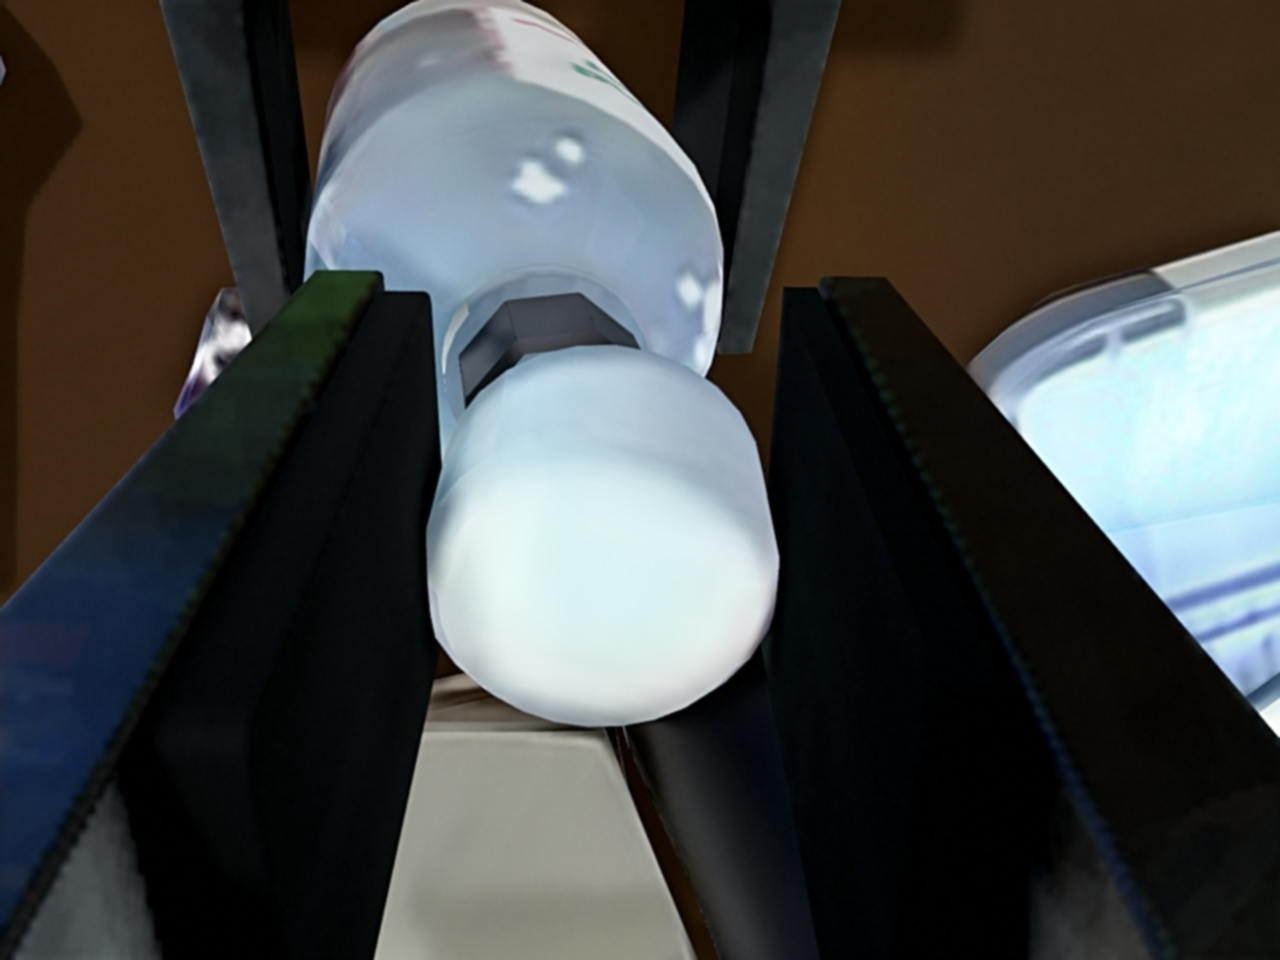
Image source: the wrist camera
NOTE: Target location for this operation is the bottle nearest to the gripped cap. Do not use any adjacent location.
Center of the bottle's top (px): (564, 423)
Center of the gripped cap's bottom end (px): (602, 491)
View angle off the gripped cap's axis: 31°
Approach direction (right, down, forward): [-0.20, -0.48, 0.86]
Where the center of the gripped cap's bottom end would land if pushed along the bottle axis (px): (560, 372)
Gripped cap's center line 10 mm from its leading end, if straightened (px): (630, 571)
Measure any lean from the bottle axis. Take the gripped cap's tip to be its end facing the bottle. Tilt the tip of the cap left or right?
Left
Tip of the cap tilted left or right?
Right
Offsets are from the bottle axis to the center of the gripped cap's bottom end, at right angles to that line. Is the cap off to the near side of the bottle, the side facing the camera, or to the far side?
near
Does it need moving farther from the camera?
Yes.
